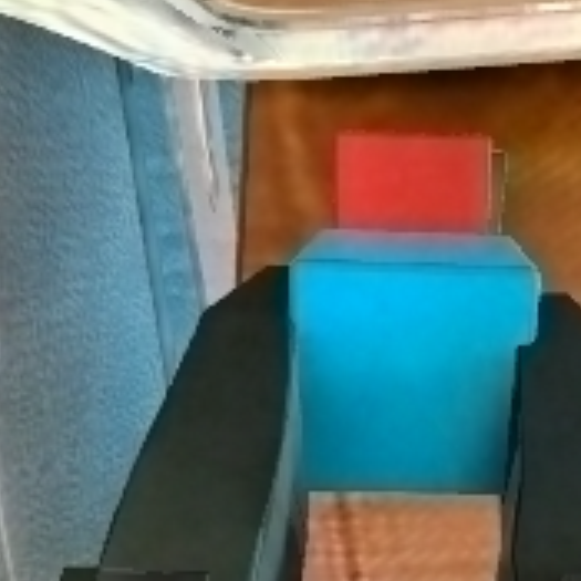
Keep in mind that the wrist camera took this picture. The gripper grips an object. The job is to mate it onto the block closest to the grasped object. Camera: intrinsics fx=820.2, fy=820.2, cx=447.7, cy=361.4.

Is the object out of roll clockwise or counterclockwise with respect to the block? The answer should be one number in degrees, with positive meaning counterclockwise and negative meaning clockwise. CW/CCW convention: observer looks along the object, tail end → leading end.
-1
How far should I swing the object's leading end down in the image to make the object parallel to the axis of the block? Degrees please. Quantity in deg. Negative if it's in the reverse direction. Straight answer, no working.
+3
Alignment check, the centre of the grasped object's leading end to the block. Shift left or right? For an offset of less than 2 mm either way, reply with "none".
none
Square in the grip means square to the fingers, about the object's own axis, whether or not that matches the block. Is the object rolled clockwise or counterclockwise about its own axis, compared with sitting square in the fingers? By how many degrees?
Clockwise, 1 degree
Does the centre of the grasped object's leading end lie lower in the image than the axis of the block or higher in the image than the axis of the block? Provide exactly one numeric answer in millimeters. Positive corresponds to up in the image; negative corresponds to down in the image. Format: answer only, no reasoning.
-0.2
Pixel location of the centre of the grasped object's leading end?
[413, 327]
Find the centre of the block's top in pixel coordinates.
[410, 294]
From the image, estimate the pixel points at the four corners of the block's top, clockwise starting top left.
[331, 131], [492, 134], [483, 442], [335, 441]
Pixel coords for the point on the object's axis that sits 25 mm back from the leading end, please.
[412, 376]
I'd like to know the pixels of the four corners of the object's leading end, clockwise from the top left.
[316, 228], [514, 235], [502, 419], [317, 414]
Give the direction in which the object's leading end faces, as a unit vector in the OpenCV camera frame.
[-0.04, -0.28, 0.96]
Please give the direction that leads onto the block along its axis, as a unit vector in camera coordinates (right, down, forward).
[-0.04, -0.23, 0.97]
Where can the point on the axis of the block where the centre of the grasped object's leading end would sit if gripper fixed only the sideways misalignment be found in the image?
[410, 326]
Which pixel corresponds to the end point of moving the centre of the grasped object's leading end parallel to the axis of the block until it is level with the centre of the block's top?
[413, 295]
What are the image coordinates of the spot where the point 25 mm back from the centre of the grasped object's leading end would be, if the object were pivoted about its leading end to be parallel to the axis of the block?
[412, 365]
